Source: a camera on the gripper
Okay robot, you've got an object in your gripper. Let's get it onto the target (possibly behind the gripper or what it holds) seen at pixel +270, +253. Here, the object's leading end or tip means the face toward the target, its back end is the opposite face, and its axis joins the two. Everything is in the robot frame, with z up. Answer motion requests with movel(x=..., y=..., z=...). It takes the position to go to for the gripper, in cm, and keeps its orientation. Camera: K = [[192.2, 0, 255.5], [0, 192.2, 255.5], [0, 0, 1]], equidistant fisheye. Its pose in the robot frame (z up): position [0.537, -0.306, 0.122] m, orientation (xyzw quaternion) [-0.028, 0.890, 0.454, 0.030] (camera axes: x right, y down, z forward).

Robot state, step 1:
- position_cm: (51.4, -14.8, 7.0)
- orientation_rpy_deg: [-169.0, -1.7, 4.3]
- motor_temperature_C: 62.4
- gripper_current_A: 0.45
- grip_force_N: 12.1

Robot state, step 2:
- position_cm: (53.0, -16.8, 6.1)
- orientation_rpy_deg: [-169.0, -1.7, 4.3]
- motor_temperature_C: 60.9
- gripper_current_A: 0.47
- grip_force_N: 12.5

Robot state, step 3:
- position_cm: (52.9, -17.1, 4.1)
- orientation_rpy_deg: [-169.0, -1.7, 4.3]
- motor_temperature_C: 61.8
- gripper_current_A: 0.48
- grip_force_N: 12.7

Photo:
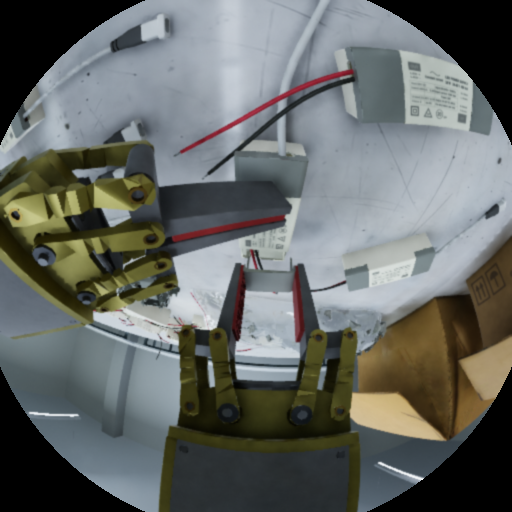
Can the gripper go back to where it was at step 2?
movel(x=53.0, y=-16.8, z=6.1)
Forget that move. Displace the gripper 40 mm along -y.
movel(x=52.9, y=-21.1, z=4.1)
